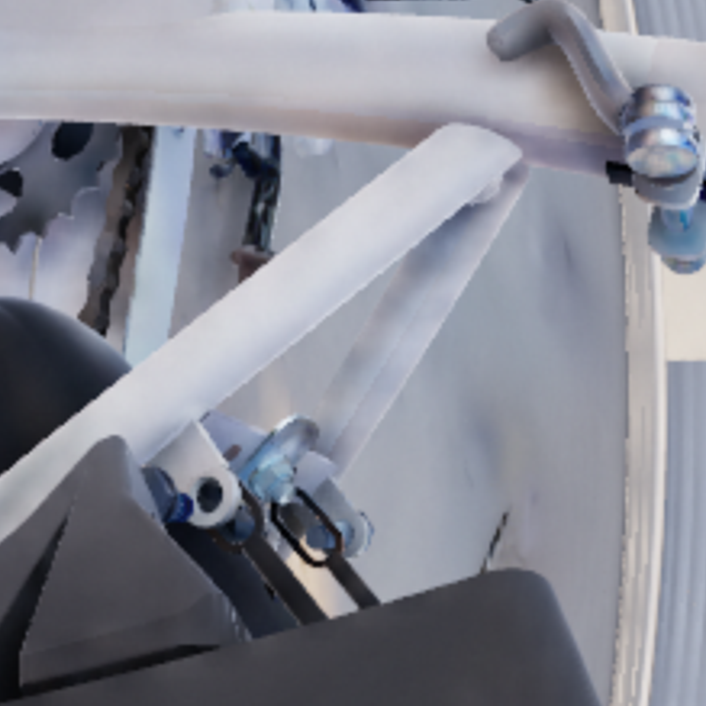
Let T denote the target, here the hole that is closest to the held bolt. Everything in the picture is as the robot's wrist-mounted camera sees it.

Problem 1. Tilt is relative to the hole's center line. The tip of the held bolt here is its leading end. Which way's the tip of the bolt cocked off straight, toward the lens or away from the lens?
Away
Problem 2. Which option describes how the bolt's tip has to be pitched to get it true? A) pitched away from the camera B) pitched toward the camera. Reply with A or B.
B
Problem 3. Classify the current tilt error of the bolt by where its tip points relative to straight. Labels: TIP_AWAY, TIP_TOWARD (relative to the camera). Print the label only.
TIP_AWAY
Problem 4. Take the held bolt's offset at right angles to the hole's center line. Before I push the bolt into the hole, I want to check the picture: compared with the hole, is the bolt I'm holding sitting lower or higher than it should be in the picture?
lower
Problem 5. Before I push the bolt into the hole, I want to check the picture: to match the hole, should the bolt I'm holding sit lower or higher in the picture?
higher
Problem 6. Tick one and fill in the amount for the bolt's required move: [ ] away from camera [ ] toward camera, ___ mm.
Toward camera, 3.1 mm
